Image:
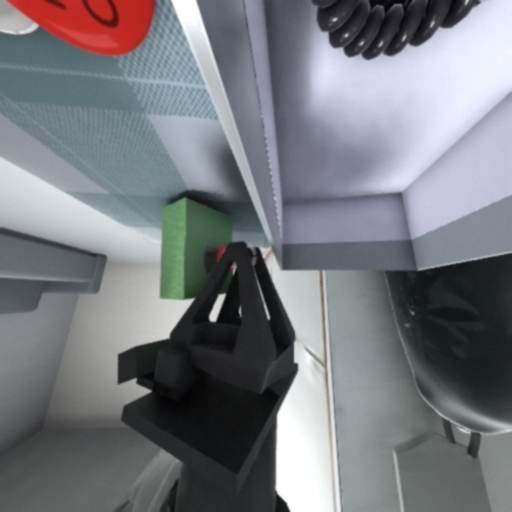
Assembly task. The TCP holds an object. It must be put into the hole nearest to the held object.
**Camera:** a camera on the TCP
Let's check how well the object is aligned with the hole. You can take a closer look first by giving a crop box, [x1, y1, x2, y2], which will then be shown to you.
[180, 220, 290, 330]
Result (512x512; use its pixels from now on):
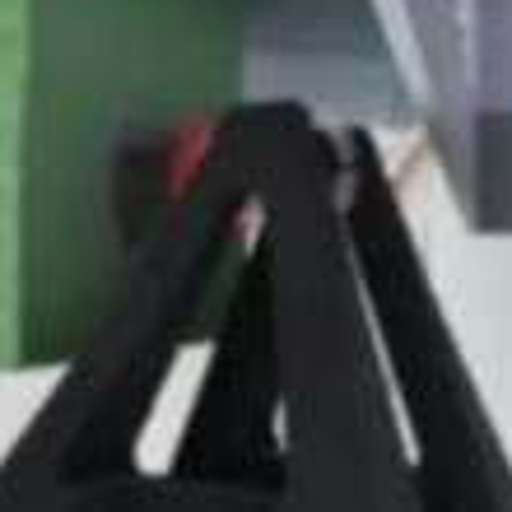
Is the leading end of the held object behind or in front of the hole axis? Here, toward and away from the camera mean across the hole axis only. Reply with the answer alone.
In front
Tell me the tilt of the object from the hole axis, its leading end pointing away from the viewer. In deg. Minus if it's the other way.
0
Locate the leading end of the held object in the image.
[208, 182]
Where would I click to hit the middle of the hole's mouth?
[160, 187]
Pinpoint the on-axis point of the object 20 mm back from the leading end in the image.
[293, 171]
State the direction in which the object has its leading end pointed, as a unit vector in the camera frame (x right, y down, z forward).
[-0.83, 0.10, 0.54]
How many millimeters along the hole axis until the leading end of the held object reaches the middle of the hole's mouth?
20 mm
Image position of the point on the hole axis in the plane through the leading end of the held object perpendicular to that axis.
[230, 178]
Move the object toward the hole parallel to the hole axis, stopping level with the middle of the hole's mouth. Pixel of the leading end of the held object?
[137, 191]
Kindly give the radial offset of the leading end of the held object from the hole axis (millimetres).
6 mm
